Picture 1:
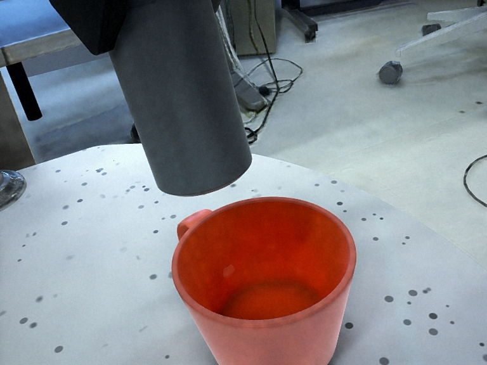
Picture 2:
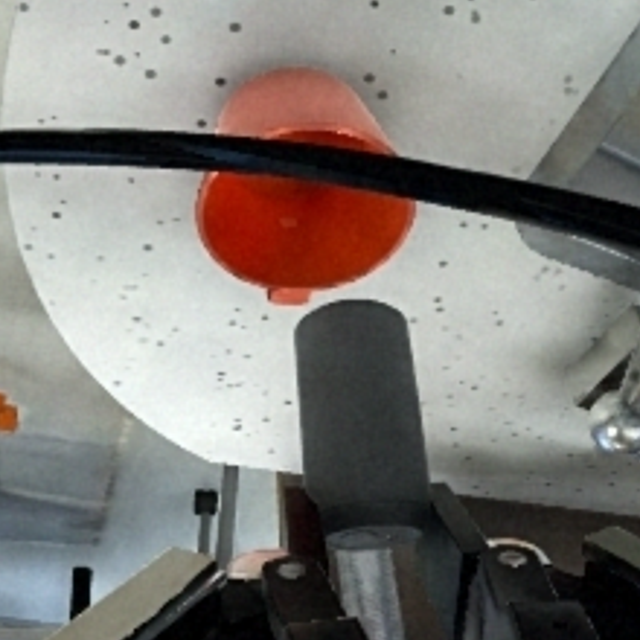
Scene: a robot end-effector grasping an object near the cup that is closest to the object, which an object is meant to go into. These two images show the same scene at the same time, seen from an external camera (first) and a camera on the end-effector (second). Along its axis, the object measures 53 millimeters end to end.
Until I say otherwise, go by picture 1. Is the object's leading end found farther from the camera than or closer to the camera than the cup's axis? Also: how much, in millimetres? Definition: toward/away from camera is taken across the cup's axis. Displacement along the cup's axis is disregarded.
farther, 3.3 mm

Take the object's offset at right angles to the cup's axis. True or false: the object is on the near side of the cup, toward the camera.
False

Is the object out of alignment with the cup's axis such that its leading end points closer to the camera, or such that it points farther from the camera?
closer

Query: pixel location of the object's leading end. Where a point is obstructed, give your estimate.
[206, 175]

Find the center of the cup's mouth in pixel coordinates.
[262, 250]

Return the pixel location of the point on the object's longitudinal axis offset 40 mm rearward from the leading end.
[162, 35]

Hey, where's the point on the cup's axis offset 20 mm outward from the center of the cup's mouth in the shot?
[254, 199]

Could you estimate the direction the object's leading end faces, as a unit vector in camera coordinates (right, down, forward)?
[0.24, 0.87, 0.43]

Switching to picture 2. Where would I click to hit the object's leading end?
[350, 324]

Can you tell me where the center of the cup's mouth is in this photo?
[307, 216]

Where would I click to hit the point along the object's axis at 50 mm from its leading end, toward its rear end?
[370, 524]

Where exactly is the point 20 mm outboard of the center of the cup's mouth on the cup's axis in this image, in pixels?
[315, 270]

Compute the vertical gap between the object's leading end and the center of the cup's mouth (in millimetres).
28.9 mm

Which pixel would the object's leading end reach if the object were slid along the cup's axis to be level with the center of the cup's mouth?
[335, 245]

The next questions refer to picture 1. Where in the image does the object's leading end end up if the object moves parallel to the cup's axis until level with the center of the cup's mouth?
[221, 250]

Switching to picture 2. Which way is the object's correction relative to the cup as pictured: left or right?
Left

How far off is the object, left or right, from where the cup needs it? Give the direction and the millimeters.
5.9 mm right
